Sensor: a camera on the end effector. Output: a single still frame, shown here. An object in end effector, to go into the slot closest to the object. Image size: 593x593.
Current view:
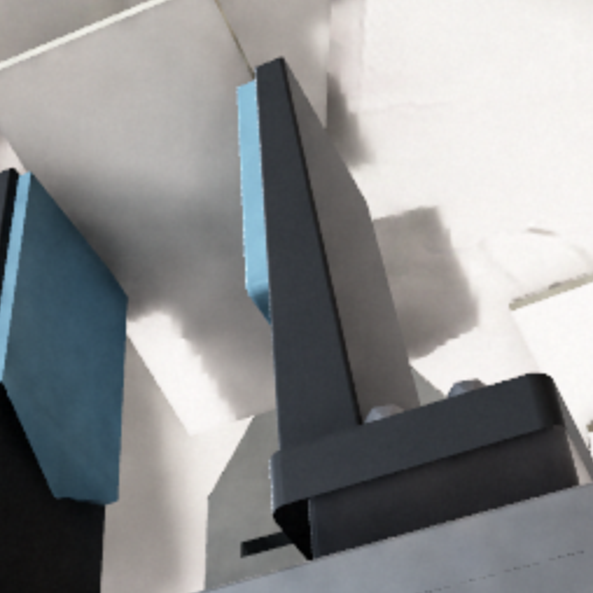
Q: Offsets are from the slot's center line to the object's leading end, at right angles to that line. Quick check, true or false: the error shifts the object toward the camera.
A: False

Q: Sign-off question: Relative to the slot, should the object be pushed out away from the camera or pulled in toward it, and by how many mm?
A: In toward the camera, 4.3 mm

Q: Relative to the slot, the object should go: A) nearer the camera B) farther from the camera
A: A

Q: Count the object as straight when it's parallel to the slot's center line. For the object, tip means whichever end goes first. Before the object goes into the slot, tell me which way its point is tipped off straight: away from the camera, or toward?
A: Toward

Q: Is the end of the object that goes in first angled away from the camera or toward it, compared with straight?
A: toward

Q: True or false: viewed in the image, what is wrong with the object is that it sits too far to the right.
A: True

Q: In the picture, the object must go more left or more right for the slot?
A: More left

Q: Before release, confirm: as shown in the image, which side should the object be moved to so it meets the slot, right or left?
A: Left

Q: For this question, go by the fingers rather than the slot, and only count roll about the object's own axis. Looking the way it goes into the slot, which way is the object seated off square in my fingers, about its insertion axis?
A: Counterclockwise

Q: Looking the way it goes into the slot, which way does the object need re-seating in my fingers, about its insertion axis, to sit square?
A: Clockwise
